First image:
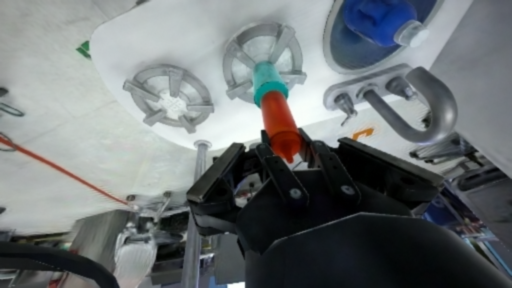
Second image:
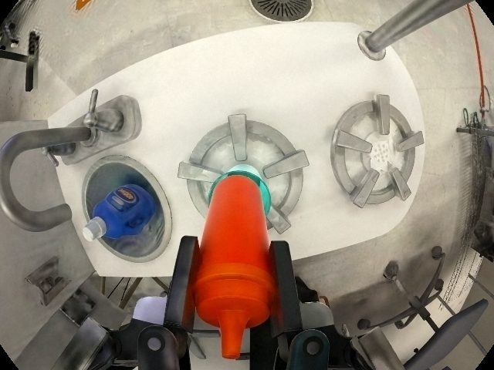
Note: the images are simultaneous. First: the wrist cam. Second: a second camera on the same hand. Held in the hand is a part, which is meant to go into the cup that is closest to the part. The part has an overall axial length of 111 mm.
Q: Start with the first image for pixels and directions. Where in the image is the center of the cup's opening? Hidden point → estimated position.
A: (271, 97)

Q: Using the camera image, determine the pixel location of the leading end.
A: (272, 102)

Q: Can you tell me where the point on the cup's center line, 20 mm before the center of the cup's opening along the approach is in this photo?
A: (274, 106)

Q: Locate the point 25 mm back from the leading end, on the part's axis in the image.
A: (275, 111)

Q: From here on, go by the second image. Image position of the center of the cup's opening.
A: (239, 202)

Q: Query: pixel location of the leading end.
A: (237, 196)

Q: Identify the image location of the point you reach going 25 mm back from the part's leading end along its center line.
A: (236, 216)

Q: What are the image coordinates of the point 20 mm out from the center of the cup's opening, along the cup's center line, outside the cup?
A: (237, 211)

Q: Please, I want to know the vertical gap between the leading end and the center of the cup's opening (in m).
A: 0.0040

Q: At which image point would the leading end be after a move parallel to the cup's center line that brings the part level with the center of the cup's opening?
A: (237, 195)

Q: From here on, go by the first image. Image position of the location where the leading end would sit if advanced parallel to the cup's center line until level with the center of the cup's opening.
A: (272, 100)

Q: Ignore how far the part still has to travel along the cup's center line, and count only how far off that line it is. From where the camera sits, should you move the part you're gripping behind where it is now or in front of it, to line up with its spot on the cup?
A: In front

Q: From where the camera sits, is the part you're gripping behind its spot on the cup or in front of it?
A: Behind

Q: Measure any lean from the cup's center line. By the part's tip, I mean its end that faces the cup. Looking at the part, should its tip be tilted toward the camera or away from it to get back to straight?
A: toward

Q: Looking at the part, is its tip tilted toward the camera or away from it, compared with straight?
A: away
